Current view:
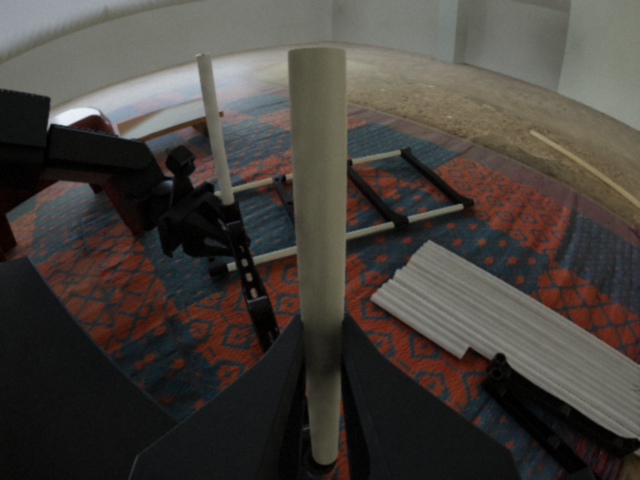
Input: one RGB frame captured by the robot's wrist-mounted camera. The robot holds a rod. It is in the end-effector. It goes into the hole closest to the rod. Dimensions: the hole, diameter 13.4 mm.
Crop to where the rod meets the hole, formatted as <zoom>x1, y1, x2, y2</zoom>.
<zoom>280, 380, 380, 480</zoom>
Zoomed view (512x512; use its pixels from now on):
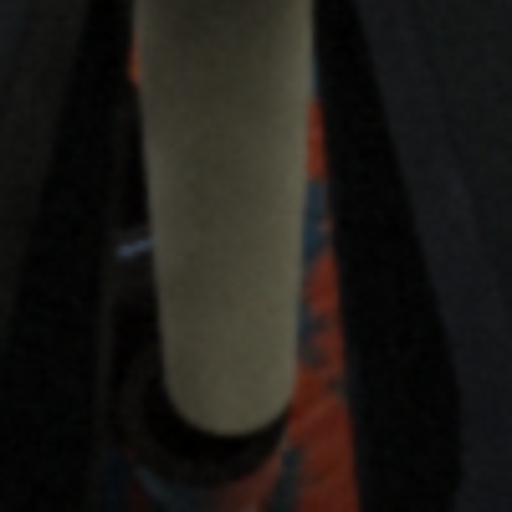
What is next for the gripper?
Tilt the rod's upper end 13° toward the bottom of the picture, pivoting on its lower end. Shift the rod 3.2 mm to the left and 0.6 mm toward the bottom of the picture. Then push it straight in.
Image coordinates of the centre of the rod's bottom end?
[230, 379]
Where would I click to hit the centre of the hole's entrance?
[202, 407]
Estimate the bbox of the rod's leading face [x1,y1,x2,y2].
[166, 326, 294, 434]
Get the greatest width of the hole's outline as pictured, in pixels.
122 px
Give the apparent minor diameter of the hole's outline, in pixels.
109 px
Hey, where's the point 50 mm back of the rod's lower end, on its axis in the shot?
[225, 135]
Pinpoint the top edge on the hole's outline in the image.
[202, 351]
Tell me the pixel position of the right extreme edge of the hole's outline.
[264, 406]
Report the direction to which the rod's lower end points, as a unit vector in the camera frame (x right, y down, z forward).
[0.02, 0.89, 0.45]
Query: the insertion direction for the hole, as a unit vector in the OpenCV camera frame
[0.02, 0.77, 0.64]
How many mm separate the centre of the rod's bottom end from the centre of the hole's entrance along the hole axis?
Can't tell exactly when looking along the axis: about 2 to 23 mm. A side view would settle it.
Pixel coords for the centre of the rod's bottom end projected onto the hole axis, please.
[200, 385]
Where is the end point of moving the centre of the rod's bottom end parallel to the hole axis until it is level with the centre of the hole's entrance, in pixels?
[231, 401]
